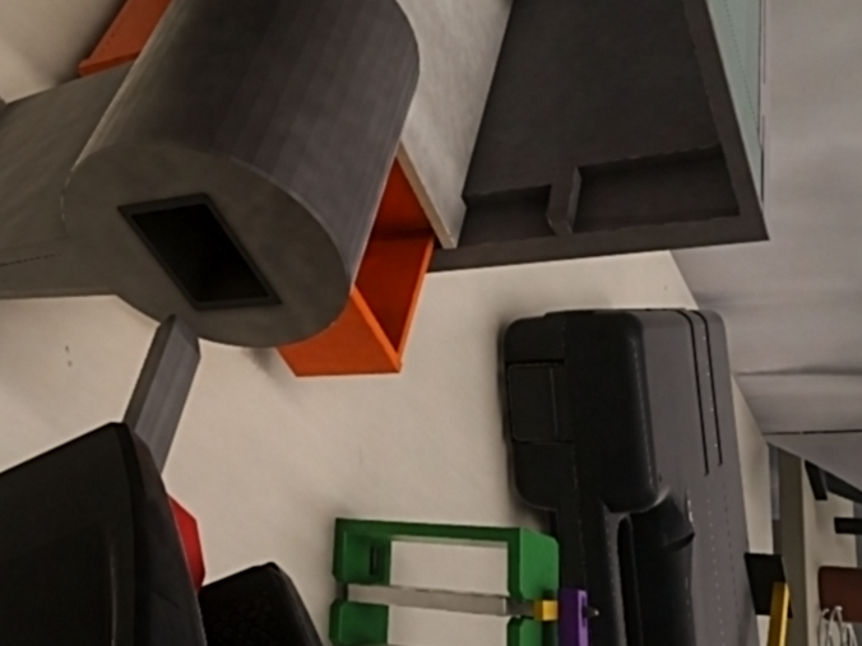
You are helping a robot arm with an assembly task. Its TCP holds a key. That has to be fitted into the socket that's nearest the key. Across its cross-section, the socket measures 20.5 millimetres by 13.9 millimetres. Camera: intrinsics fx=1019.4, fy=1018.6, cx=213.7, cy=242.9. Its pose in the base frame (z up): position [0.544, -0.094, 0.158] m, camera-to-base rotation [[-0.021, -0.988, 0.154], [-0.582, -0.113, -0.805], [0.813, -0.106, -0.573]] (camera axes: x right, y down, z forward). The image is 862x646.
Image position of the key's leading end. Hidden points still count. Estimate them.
(185, 326)
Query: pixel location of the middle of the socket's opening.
(200, 256)
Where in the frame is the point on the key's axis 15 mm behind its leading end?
(153, 415)
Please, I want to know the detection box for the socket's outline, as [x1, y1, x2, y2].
[129, 203, 270, 302]
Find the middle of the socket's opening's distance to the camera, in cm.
15.3 cm
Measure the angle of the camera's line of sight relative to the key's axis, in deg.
58°
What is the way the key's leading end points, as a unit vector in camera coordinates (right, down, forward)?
[0.27, -0.75, 0.60]
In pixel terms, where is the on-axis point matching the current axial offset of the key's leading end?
(172, 319)
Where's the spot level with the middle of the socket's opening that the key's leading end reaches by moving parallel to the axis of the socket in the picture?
(212, 262)
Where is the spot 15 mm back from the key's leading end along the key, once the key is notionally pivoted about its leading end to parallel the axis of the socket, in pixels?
(147, 413)
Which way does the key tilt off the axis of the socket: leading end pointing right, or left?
Left
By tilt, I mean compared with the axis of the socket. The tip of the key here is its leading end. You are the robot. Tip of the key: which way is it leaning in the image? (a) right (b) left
b
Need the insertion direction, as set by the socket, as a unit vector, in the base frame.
[0.81, -0.59, 0.00]
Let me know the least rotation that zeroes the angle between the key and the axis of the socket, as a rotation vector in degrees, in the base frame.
[-2, -2, -2]
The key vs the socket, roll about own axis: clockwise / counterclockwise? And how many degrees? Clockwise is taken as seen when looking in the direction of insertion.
Counterclockwise, 2°
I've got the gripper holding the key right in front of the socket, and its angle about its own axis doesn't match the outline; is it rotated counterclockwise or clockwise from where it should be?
It's rotated 2° counterclockwise from where it should be.
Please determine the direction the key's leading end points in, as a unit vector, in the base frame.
[0.83, -0.56, -0.05]
